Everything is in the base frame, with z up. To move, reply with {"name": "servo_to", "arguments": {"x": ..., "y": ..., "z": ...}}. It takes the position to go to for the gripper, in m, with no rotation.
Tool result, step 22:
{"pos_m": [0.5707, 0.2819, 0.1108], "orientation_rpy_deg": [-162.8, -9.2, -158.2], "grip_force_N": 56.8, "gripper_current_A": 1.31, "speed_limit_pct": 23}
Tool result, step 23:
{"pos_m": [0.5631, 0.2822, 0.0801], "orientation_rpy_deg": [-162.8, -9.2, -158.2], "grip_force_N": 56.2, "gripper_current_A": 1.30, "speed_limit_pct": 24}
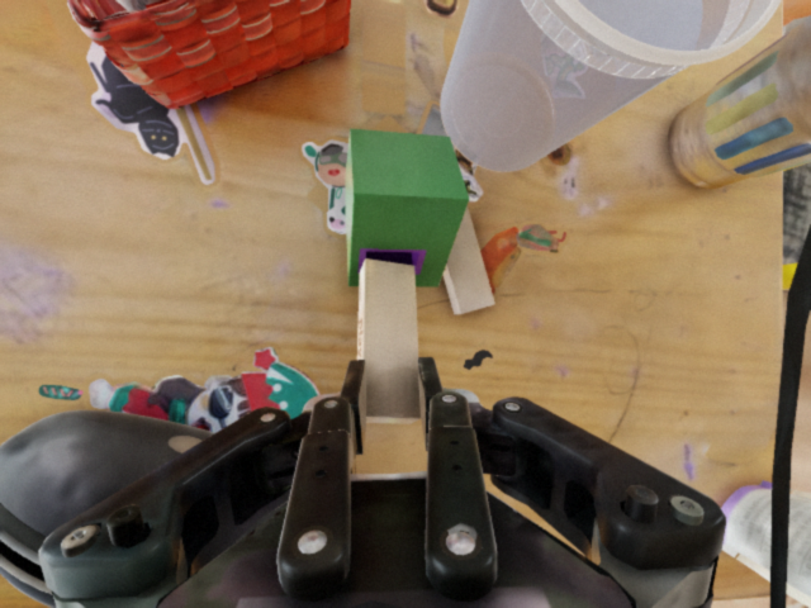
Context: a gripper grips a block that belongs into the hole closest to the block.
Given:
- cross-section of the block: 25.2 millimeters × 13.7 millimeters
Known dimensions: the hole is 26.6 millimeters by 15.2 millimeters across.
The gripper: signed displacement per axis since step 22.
[-0.0076, 0.0003, -0.0307]
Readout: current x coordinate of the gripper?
0.5631
